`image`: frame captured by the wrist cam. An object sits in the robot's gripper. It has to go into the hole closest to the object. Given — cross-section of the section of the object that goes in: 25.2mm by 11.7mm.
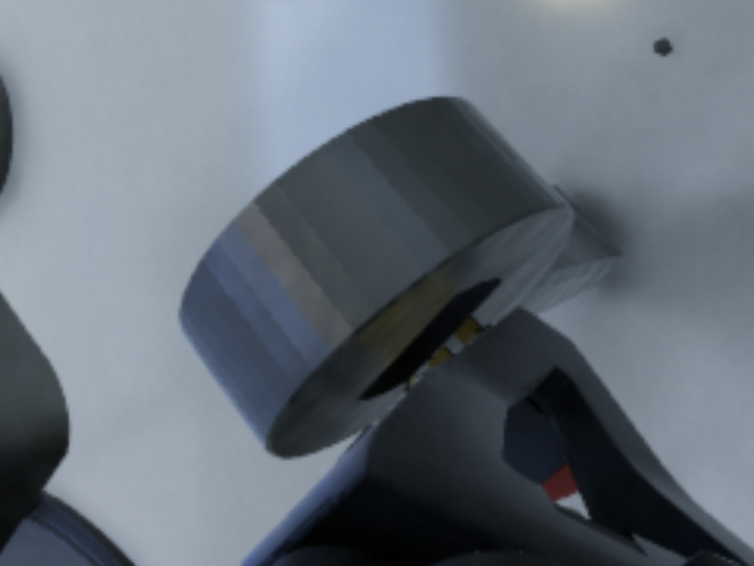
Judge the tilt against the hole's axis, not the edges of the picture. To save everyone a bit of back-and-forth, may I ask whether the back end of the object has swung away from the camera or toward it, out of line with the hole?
Away

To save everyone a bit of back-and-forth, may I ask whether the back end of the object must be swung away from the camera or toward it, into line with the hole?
Toward

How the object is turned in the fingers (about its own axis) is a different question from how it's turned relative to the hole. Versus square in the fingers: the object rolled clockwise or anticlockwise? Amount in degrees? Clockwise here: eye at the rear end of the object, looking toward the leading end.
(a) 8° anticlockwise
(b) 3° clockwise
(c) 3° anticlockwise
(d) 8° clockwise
a

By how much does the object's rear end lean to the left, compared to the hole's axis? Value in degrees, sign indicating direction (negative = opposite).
-3

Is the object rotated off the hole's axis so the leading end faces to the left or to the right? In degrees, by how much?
left, 3°

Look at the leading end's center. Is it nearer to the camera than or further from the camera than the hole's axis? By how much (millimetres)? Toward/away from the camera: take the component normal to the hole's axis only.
Can't tell exactly from this view: probably between 1 mm further and 11 mm further. I'd look again from closer, or from another side.

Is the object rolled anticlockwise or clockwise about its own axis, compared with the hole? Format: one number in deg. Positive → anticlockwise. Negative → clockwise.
8

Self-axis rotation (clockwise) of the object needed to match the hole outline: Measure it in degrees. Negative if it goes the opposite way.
8
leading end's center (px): [436, 354]
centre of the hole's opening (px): [429, 341]
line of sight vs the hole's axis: 78°
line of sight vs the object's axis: 84°
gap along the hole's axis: 1 mm
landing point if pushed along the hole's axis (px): [430, 348]
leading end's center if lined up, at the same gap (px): [435, 347]
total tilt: 6°
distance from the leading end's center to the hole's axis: 5 mm
